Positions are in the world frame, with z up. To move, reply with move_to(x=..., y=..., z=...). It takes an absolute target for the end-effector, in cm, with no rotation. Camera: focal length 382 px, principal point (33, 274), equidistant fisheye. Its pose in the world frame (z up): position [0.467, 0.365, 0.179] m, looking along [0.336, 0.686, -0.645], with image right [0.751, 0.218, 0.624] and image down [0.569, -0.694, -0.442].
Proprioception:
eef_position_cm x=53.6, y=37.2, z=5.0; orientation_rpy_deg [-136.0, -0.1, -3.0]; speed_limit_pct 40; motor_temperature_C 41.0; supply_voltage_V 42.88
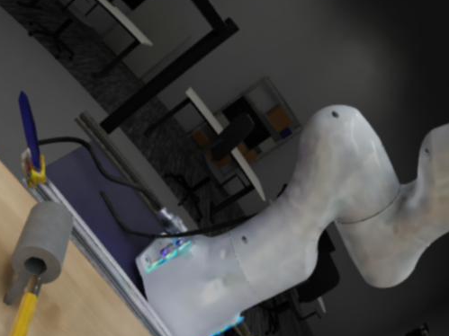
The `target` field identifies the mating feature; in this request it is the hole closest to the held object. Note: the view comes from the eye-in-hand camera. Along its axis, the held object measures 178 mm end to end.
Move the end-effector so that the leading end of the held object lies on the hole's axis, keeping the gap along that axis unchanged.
move_to(x=53.5, y=37.2, z=4.7)
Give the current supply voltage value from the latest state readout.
42.88 V
